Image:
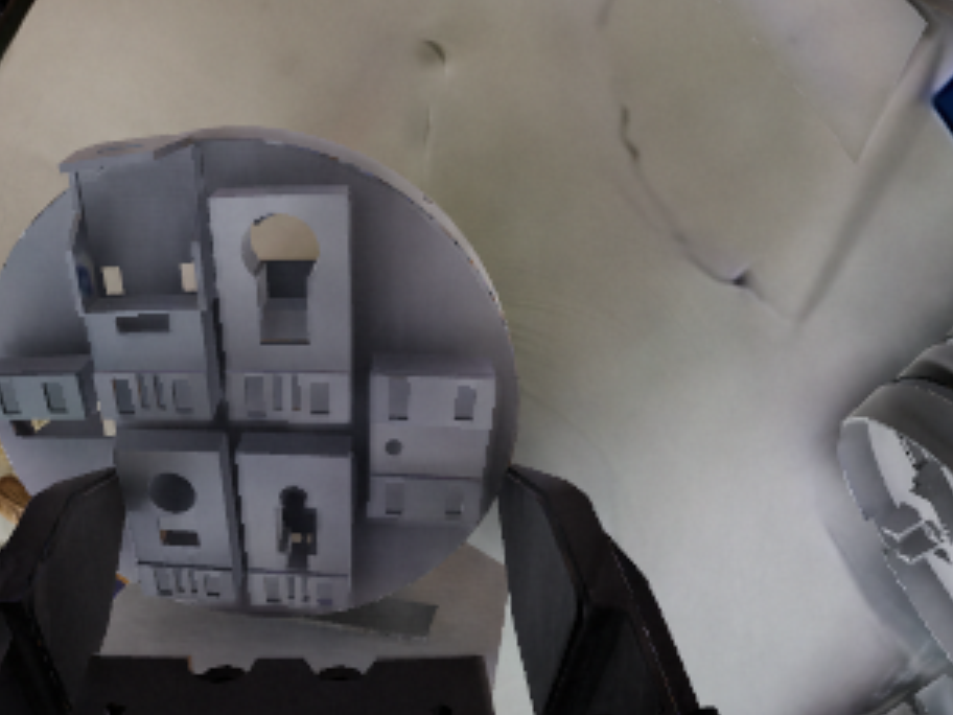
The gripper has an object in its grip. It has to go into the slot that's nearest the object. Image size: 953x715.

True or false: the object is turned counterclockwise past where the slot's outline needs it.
True
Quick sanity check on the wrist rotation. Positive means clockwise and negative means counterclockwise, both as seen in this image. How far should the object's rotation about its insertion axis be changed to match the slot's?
11°
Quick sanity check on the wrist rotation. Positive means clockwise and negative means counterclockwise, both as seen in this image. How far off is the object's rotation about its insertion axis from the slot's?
-11°
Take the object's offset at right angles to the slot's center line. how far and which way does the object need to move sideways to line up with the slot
10.2 mm right
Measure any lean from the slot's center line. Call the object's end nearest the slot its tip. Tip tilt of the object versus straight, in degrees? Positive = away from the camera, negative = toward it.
+10°
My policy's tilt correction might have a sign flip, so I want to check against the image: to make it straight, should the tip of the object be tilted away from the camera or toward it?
The tip should be tilted toward the camera.
